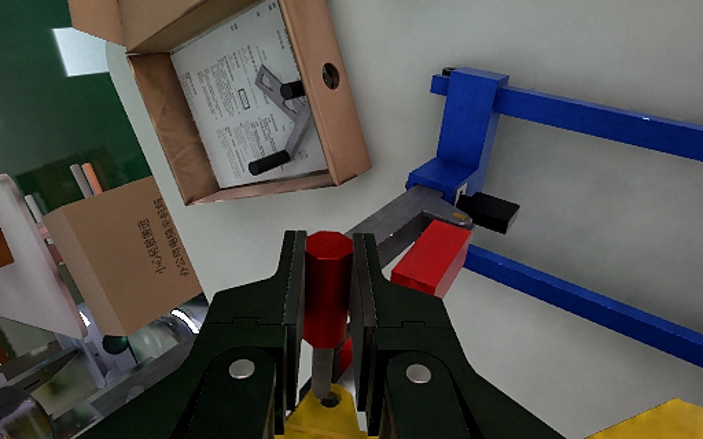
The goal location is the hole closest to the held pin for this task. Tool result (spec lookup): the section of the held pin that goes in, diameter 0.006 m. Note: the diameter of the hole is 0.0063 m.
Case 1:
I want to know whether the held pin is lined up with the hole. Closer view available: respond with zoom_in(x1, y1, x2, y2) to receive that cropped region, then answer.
zoom_in(220, 269, 390, 439)
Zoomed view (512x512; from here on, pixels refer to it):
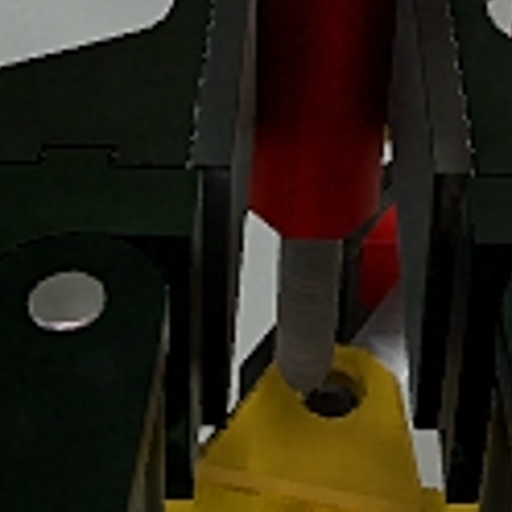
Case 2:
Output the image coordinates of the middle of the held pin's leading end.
[303, 373]
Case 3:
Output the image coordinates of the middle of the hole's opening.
[331, 390]
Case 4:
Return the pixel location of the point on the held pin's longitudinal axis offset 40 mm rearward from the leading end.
[319, 76]
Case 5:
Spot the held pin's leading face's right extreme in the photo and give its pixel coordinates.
[329, 375]
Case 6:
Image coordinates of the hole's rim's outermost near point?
[329, 414]
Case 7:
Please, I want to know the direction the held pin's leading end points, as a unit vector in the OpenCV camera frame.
[-0.07, 0.85, 0.53]
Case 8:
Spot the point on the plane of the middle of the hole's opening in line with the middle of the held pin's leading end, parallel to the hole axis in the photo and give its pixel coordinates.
[298, 446]
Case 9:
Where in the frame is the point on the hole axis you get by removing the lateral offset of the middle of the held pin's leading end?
[337, 318]
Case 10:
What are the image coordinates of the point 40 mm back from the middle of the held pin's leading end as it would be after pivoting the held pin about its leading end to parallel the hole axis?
[326, 61]
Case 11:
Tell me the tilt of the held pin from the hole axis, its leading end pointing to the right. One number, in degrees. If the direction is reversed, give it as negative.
1
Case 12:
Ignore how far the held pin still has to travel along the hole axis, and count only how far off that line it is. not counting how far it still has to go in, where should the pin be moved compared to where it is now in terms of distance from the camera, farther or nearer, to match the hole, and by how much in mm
farther, 7 mm
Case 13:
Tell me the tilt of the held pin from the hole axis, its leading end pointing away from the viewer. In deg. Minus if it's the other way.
3
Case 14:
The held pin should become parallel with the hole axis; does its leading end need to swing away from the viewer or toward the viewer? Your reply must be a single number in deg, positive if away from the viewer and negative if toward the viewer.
-3
